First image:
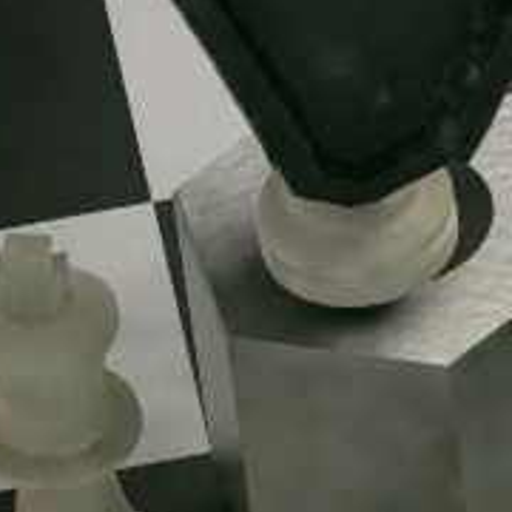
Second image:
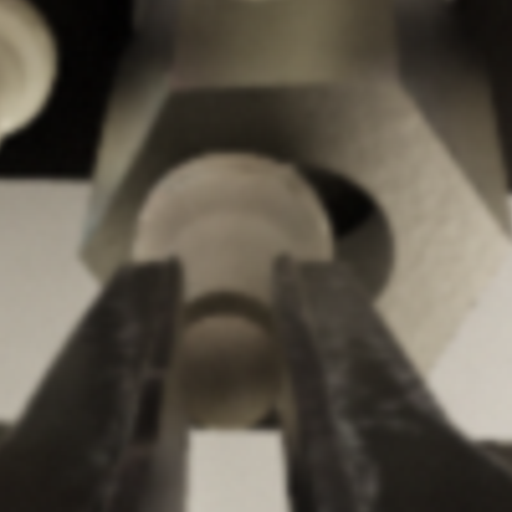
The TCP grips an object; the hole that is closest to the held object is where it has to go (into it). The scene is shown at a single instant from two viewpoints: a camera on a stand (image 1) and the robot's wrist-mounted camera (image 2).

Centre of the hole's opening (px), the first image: (389, 216)
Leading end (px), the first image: (360, 240)
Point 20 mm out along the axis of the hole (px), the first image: (366, 36)
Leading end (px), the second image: (234, 236)
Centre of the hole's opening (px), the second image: (294, 252)
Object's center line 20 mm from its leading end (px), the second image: (225, 371)
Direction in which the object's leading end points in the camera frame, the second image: [0.07, -0.44, 0.90]
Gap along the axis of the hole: 0.0027 m
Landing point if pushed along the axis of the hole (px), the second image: (235, 219)
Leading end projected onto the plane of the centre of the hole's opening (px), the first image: (363, 264)
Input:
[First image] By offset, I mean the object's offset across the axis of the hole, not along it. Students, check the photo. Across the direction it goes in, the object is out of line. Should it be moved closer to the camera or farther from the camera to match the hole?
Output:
Farther
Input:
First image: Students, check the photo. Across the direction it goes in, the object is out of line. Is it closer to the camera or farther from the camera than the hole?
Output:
Closer
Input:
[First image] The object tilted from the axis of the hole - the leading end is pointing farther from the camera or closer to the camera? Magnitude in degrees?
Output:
Closer, 0.1°
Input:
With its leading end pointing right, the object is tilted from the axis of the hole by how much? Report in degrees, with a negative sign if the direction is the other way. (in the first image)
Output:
1.4
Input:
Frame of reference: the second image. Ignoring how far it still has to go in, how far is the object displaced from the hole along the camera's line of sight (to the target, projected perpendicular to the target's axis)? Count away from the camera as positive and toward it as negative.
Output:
-2.9 mm
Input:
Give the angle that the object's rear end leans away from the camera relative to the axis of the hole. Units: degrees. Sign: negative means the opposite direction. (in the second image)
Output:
-1.4
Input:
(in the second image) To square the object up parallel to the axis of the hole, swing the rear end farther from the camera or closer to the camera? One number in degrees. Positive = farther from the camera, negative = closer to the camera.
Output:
1.4
